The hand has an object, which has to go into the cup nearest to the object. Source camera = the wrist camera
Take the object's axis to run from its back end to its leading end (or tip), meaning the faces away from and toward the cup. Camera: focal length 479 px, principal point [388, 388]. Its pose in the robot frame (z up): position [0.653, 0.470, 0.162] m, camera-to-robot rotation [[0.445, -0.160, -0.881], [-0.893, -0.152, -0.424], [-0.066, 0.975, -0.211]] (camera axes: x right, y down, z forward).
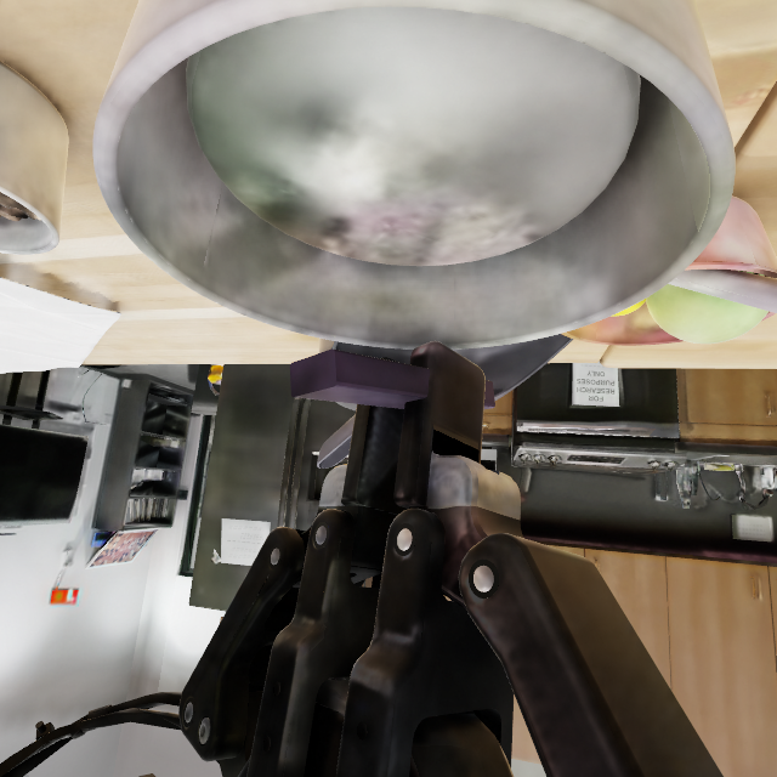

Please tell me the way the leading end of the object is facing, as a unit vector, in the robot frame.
[-0.04, 0.12, -0.99]

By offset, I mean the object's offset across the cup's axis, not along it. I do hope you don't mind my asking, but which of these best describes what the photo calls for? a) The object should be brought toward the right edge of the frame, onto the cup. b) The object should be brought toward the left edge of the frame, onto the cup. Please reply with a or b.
b

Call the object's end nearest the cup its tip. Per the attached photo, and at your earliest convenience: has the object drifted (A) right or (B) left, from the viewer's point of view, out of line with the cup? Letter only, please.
A

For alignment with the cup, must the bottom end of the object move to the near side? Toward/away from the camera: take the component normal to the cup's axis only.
yes

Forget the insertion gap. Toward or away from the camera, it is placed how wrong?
Too far away from the camera

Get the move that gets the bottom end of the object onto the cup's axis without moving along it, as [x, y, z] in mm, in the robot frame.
[21.6, 12.4, 0.0]

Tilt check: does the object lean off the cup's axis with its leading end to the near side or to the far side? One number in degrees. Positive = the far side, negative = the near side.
-1.3

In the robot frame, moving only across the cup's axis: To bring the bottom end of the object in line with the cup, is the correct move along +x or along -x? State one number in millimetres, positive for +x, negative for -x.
22

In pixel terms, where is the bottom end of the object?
[404, 373]

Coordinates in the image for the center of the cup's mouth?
[405, 261]

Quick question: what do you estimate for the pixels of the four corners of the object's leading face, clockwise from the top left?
[288, 363], [334, 347], [493, 380], [449, 389]

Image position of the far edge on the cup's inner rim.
[401, 340]

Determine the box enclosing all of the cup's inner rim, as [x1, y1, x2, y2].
[122, 10, 710, 341]

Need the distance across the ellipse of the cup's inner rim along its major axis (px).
590 px

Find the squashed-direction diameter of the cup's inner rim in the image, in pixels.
327 px

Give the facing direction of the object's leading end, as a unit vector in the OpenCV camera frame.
[-0.06, -0.98, 0.19]

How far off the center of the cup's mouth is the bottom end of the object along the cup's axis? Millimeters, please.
15 mm

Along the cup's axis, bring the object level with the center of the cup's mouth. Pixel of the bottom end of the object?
[408, 311]

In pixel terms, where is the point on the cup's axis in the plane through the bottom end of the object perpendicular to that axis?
[400, 338]

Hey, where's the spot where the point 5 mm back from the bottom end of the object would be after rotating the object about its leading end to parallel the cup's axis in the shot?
[403, 394]
